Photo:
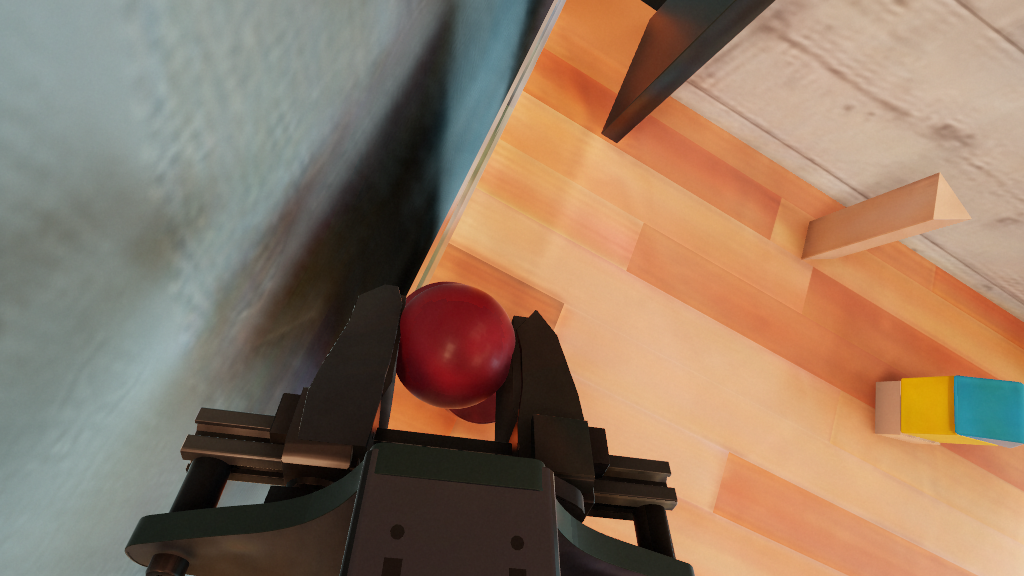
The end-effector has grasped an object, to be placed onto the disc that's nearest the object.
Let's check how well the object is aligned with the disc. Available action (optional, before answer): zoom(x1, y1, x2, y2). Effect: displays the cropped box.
zoom(170, 80, 590, 500)
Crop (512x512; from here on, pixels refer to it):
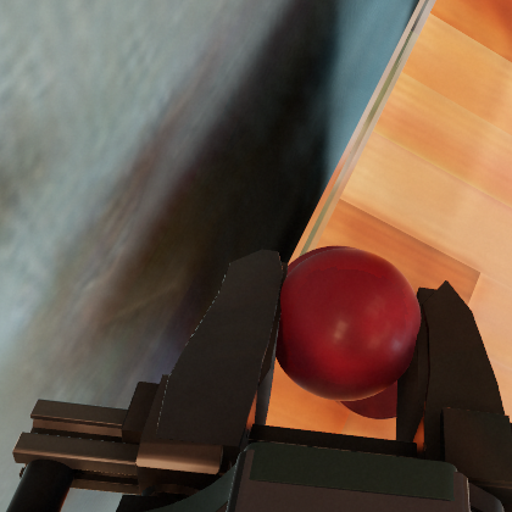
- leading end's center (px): (337, 314)
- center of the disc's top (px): (382, 358)
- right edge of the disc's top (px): (439, 359)
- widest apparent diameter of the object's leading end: 140 px
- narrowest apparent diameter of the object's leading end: 137 px
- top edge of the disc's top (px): (383, 298)
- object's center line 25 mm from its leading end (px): (340, 318)
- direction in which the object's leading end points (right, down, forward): [-0.15, 0.05, 0.99]
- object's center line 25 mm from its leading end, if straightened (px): (358, 303)
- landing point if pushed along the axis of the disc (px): (314, 327)

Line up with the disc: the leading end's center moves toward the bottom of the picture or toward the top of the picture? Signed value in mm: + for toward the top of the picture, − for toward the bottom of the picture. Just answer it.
-9.7

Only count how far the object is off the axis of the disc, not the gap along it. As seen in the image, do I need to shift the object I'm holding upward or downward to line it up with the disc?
downward

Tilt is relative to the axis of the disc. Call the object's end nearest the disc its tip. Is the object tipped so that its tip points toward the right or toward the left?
Its tip points toward the right.

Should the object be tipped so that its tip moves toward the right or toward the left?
Its tip should move toward the left.

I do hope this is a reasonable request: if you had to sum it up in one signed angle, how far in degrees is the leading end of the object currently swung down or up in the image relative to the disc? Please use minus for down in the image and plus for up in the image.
+9°

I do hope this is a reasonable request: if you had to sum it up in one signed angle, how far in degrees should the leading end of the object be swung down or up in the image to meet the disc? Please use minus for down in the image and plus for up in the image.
-9°
